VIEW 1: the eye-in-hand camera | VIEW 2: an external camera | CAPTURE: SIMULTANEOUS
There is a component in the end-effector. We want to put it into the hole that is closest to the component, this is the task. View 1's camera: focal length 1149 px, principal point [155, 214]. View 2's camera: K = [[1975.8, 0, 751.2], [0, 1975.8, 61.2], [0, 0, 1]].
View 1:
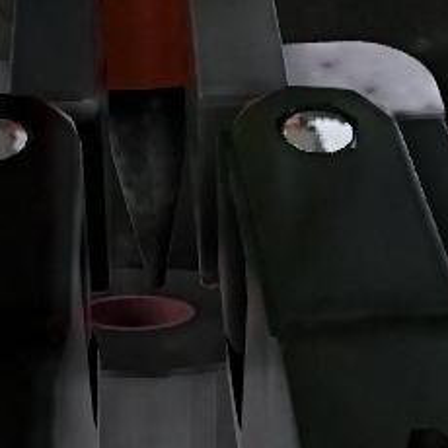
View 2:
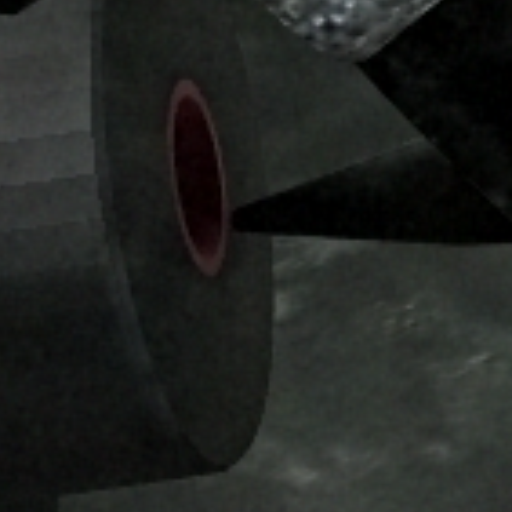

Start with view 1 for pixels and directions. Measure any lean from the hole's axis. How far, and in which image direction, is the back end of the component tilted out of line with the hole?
3° to the left
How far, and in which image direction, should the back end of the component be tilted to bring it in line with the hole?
3° to the right
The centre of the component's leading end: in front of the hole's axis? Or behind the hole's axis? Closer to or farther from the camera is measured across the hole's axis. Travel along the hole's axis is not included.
Behind
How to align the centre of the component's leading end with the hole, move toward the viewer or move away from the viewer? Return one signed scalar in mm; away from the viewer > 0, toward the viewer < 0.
-2.3
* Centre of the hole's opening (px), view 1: [133, 311]
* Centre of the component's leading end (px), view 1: [157, 288]
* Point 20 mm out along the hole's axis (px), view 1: [131, 127]
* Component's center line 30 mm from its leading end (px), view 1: [141, 10]
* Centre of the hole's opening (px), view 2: [198, 177]
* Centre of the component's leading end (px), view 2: [230, 221]
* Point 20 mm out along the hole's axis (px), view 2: [497, 133]
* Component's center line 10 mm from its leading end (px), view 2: [382, 197]
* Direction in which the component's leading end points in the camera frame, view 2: [-0.99, 0.15, -0.07]
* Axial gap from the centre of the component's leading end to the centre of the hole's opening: 2.0 mm
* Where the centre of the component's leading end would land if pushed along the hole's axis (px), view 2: [200, 226]
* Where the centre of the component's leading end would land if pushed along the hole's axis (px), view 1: [157, 305]
